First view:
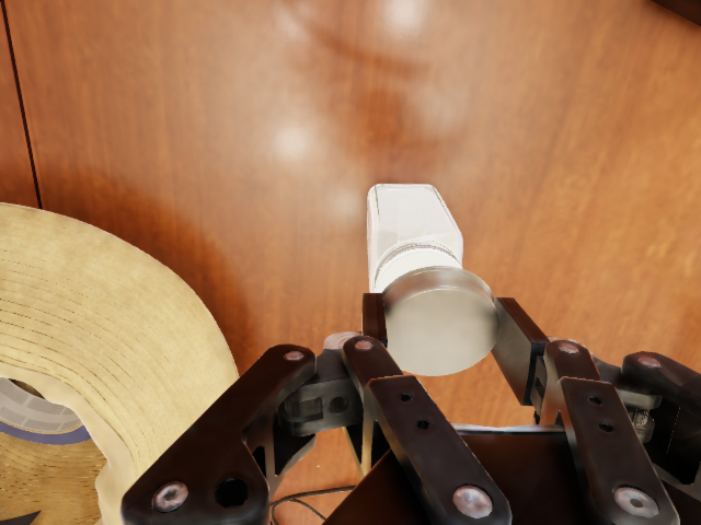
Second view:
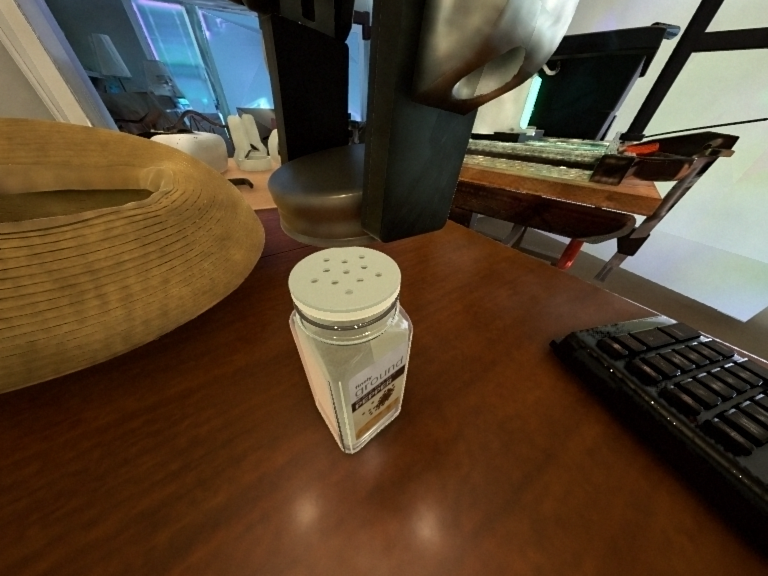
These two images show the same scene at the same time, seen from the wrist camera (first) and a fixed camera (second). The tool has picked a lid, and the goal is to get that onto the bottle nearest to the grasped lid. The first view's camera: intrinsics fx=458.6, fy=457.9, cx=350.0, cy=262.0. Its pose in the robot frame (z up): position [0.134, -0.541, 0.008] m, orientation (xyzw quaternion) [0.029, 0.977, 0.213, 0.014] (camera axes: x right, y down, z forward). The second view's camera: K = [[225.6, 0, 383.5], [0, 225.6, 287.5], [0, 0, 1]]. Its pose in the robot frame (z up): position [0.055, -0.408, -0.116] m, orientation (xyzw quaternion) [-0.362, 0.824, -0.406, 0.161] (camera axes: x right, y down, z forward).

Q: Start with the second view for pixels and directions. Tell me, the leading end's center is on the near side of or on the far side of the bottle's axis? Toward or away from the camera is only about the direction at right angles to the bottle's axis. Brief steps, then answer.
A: The second view: leading end at (355, 206), bottle at (346, 271)
The first view: leading end at (433, 313), bottle at (422, 295)
Let g be the gap along the axis, d the offset away from the second view's camera, and s the offset to the right in the second view
s ≈ 4.6 mm
In the second view it looks 19.7 mm out along the axis: 0.83 g + 0.56 d - 0.02 s = 19.7
In the first view it looks 7.5 mm out along the axis: 0.5 g - 0.64 d - 0.58 s = 7.5
Solving: g = 22.6 mm, d = 1.8 mm
Answer: far side

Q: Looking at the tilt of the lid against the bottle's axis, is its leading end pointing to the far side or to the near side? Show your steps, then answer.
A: Leading end at (355, 206)
10 mm back along its center line: (348, 171)
If it were straight, that would be at (353, 170)
The difference has a component of 0.8 px to the near side
At about 0.78 px/mm, that's 0.8 / 0.78 = 1.0 mm
Its back end leans asin(1.0 / 10) = 6° that way, so its leading end points to the far side
Answer: far side

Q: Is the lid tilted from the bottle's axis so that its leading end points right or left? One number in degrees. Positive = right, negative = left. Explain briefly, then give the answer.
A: Leading end at (355, 206)
10 mm back along its center line: (348, 171)
If it were straight, that would be at (353, 170)
The difference has a component of 5.0 px left
At about 3.63 px/mm, that's 5.0 / 3.63 = 1.4 mm
Its back end leans asin(1.4 / 10) = 8° that way, so its leading end points right
Answer: 8
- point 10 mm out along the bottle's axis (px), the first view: (425, 307)
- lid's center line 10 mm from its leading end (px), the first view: (437, 332)
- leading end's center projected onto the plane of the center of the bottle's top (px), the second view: (358, 268)
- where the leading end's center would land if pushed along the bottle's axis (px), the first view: (425, 285)

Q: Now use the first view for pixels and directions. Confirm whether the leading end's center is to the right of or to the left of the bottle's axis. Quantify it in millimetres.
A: right, 2.3 mm

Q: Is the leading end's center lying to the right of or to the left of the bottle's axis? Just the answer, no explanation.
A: right

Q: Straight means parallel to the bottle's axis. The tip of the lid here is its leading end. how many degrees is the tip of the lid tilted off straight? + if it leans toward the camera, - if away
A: +9°

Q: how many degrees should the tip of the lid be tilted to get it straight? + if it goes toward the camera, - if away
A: -9°
